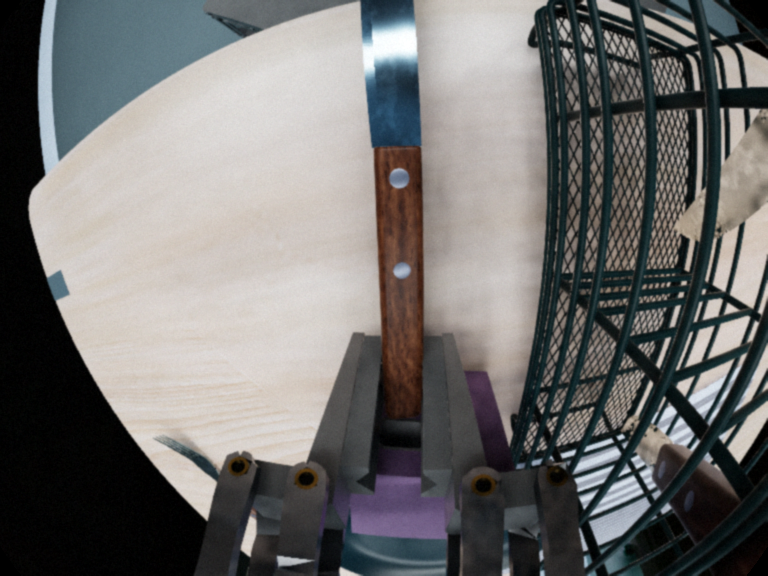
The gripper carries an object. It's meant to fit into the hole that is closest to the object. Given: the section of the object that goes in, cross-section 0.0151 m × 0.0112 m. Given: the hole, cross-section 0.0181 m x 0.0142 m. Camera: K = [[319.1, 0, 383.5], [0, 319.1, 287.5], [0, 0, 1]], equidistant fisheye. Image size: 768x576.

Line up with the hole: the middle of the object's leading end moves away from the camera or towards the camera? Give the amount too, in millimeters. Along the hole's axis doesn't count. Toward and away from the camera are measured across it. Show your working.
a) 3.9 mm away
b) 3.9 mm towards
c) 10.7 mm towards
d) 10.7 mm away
Leading end at (403, 412), hole at (402, 433)
Gap along the axis ≈ 1.1 mm
Pushed straight in, it lands at (402, 414)
Its miss has a component of 18.9 px away from the camera
Scale that way ≈ 1.76 px/mm
Offset = 18.9 / 1.76 = 10.7 mm
=> c

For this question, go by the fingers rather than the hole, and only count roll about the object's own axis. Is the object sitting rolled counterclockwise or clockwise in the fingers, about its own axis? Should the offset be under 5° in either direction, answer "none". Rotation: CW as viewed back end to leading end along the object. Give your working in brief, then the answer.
Across its leading end, its midline runs from (386, 414) to (419, 411)
Square in the fingers, that would run from (386, 412) to (419, 413)
So it's rolled about 7° counterclockwise
=> Counterclockwise

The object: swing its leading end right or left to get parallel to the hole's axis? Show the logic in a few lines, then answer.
Leading end at (403, 412)
50 mm back along its center line: (401, 301)
If it were straight, that would be at (415, 302)
The difference has a component of 13.9 px left
At about 3.03 px/mm, that's 13.9 / 3.03 = 4.6 mm
Its back end leans asin(4.6 / 50) = 5° that way, so its leading end points right
=> Left

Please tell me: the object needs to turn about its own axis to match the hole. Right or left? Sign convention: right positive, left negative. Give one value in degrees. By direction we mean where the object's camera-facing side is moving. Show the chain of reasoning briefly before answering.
Across its leading end, its midline runs from (386, 414) to (419, 411)
Matched to the hole, that would run from (386, 412) to (419, 413)
So it's rolled about 8° right
=> -8
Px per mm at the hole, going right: 2.6
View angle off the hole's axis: 42°
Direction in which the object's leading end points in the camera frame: [0.04, 0.93, 0.37]
